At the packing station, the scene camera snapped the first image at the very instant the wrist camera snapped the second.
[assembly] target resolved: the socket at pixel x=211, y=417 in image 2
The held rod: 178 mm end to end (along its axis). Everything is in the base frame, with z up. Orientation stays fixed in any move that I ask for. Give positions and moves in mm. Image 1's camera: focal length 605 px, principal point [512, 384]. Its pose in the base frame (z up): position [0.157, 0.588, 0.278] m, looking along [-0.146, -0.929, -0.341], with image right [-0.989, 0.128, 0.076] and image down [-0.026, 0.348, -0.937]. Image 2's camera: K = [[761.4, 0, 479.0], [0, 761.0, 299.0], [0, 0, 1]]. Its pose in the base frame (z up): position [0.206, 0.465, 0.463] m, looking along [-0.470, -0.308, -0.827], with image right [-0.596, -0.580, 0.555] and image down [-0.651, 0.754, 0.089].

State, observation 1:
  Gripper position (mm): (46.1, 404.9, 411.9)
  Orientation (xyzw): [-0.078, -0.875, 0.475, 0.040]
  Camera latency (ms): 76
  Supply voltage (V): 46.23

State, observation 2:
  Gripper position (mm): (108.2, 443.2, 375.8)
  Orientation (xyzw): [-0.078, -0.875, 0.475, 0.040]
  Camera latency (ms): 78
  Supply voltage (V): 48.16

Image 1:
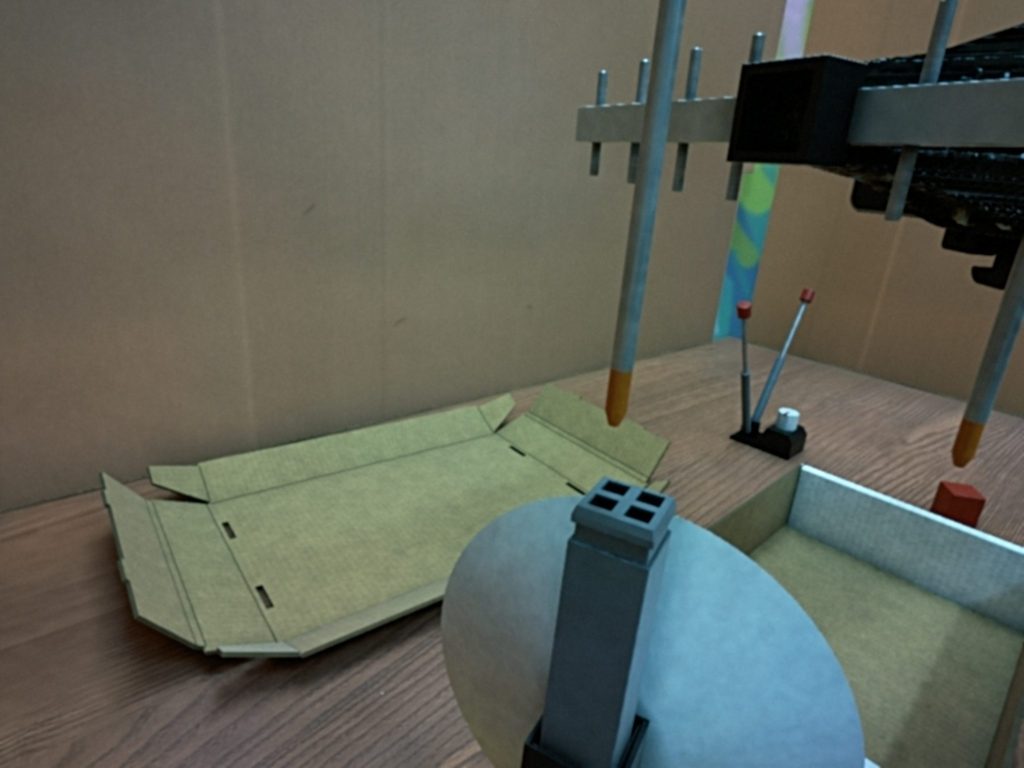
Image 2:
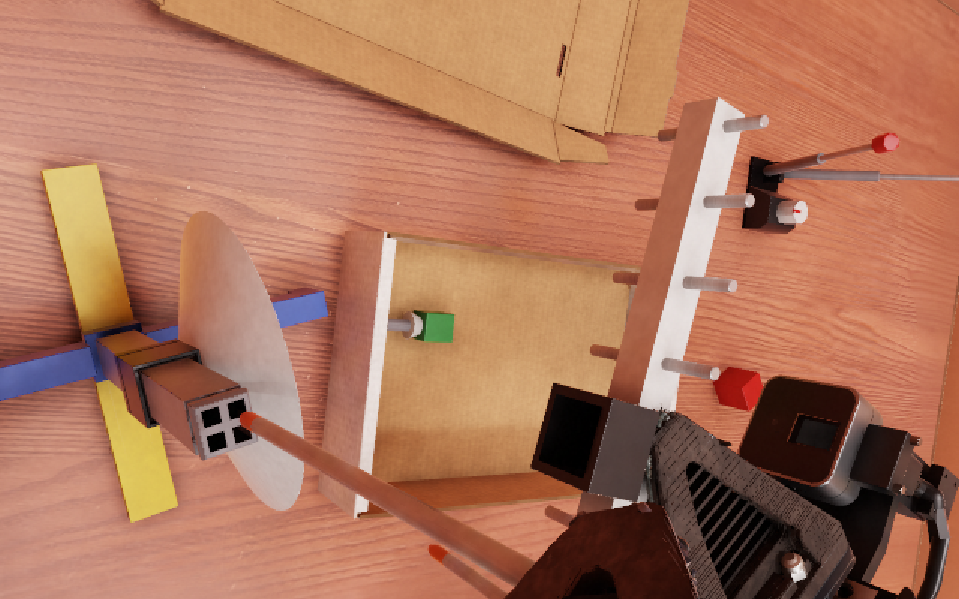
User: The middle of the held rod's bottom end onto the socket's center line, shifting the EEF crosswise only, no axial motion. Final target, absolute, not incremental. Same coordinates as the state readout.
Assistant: (110.2, 449.4, 375.8)
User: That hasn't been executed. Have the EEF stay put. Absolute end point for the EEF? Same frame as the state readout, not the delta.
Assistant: (108.2, 443.2, 375.8)
